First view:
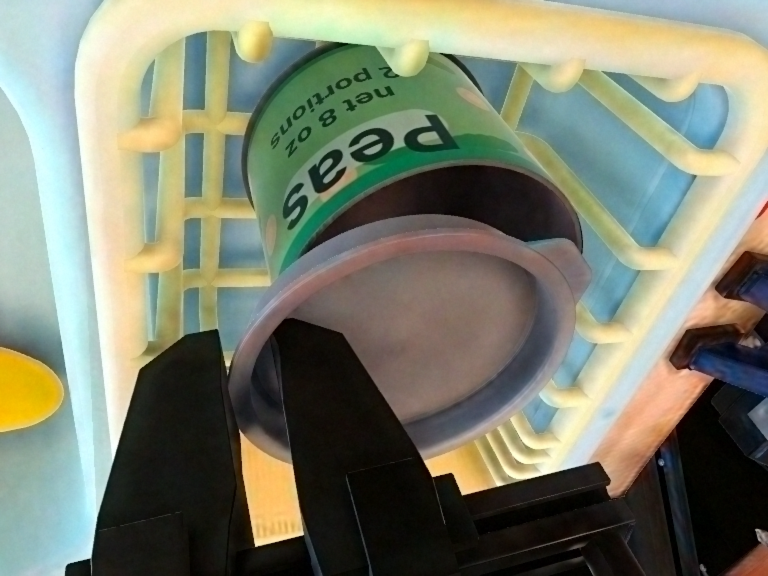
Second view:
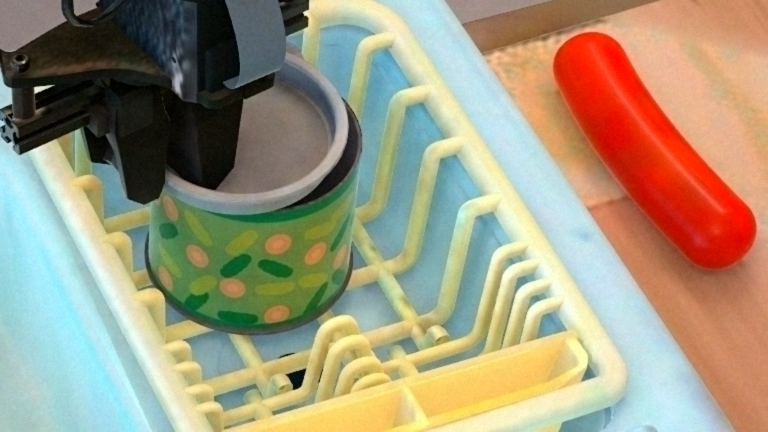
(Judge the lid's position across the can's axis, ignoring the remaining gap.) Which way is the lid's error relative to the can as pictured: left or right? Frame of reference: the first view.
Left
